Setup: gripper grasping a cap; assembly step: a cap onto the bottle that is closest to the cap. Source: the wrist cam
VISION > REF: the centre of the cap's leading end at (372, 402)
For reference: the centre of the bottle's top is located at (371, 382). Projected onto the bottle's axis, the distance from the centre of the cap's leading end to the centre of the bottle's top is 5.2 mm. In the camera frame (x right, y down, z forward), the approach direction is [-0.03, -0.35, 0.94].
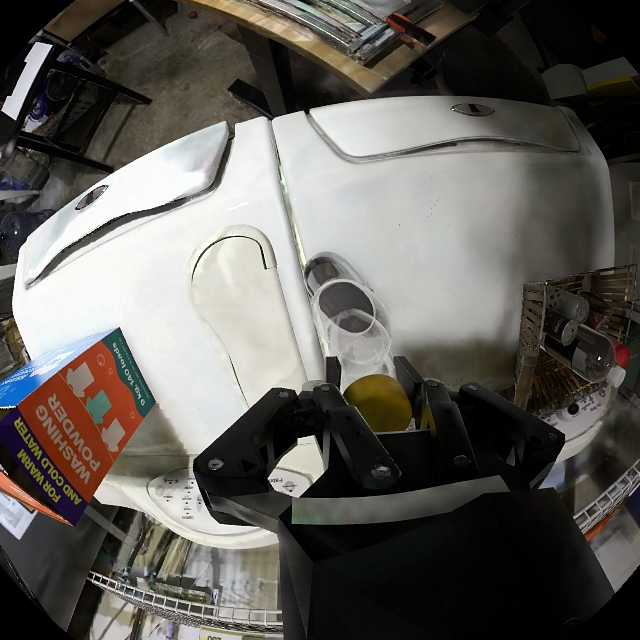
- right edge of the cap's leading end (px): (403, 391)
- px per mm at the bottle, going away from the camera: 1.5
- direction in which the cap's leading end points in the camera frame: [-0.02, -0.32, 0.95]
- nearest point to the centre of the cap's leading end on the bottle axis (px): (373, 388)
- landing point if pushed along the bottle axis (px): (371, 396)
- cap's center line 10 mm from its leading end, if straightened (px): (376, 413)

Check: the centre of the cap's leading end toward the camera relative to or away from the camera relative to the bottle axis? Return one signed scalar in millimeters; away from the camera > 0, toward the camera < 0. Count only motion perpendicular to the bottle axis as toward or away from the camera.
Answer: +9

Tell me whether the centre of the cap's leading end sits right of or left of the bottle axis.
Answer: left

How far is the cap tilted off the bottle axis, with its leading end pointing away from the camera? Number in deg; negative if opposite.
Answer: +1.9
